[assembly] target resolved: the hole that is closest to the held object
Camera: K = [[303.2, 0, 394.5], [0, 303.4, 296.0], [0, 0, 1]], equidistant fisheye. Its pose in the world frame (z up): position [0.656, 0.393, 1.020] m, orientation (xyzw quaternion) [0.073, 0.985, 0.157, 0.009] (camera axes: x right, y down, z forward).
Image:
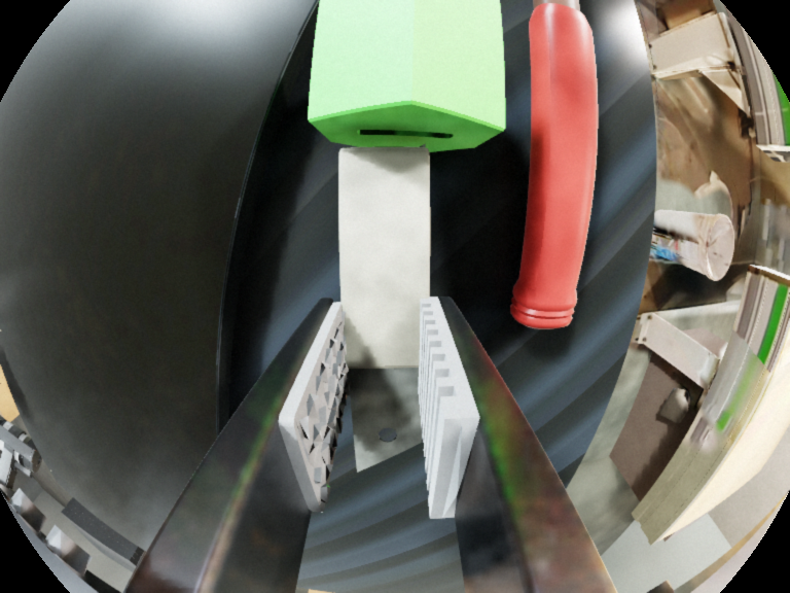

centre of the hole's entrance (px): (405, 133)
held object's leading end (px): (385, 142)
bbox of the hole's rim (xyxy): [356, 129, 454, 138]
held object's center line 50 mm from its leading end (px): (382, 362)
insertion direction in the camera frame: [0.03, -0.95, -0.31]
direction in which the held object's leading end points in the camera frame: [0.02, -0.98, -0.19]
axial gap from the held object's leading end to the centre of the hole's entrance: 3.7 mm
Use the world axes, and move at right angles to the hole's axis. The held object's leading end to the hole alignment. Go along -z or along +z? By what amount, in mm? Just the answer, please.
-z, 6.4 mm
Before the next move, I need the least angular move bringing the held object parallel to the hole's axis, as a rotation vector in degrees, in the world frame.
[-7, 1, -1]
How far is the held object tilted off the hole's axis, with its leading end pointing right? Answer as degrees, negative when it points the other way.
-0.8
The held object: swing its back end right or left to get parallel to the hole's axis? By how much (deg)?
left, 0.8 deg
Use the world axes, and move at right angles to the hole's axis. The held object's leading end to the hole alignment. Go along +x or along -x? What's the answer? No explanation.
-x
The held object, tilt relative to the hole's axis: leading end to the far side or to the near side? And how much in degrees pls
far side, 7.0 deg
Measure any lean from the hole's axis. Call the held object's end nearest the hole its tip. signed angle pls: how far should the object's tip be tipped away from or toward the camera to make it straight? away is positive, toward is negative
-7.0°
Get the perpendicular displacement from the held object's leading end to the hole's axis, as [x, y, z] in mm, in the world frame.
[-4.3, 0.8, -6.4]
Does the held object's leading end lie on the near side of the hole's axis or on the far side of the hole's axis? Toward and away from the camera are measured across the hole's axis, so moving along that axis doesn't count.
near side
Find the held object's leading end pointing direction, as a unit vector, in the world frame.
[-0.16, -0.98, -0.12]
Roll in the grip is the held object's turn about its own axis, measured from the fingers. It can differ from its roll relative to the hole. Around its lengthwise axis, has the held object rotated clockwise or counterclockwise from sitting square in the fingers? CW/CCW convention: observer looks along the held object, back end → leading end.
clockwise
